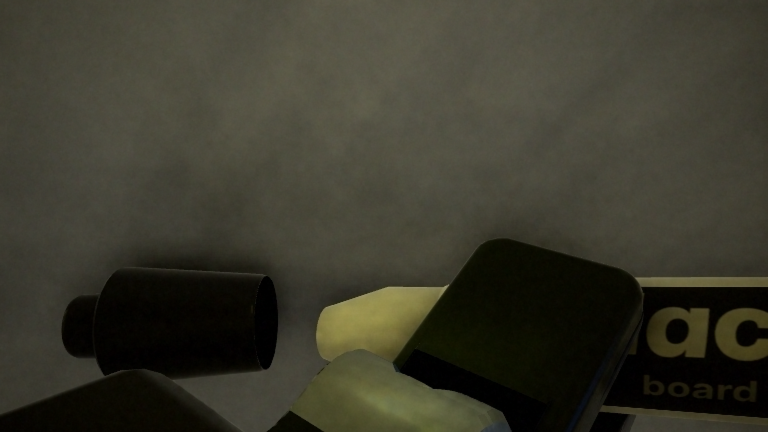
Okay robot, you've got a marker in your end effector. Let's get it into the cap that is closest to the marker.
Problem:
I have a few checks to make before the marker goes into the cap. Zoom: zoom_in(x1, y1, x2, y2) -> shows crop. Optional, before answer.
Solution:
zoom_in(210, 212, 430, 432)
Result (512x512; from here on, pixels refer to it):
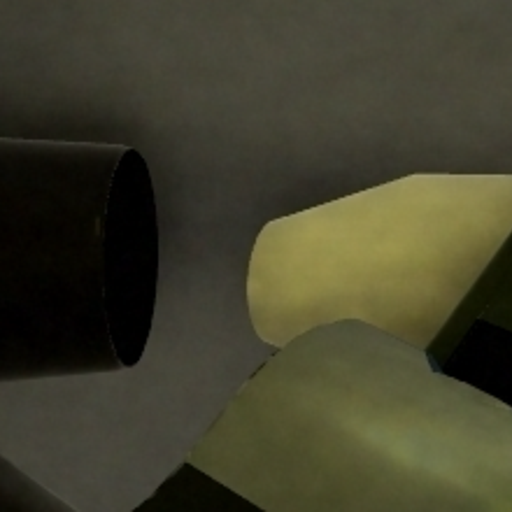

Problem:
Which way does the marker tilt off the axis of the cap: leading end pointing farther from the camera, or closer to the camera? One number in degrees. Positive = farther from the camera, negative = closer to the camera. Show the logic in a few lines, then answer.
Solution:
If it were straight, the marker would be seen about 81° from end-on
It's seen about 65° from end-on
Its rear end leans 81 - 65 = 16° closer to the camera, so its leading end points farther from the camera
Final answer: 16

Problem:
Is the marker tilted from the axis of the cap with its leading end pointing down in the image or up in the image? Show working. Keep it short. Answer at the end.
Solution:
Leading end at (273, 281)
10 mm back along its center line: (415, 286)
If it were straight, that would be at (423, 278)
The difference has a component of 7.9 px down in the image
At about 15.61 px/mm, that's 7.9 / 15.61 = 0.5 mm
Its rear end leans asin(0.5 / 10) = 3° that way, so its leading end points up in the image
Final answer: up

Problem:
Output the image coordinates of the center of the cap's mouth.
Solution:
(127, 256)

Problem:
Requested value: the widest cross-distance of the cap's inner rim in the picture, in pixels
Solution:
217

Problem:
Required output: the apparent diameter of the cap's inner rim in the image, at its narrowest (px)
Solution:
56

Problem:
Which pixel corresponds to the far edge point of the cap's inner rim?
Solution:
(153, 256)

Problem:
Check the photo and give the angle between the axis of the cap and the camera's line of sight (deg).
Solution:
75

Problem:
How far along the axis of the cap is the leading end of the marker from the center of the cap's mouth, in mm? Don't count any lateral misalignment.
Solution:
9.9 mm

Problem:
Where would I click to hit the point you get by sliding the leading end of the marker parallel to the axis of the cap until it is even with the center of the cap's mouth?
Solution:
(126, 284)
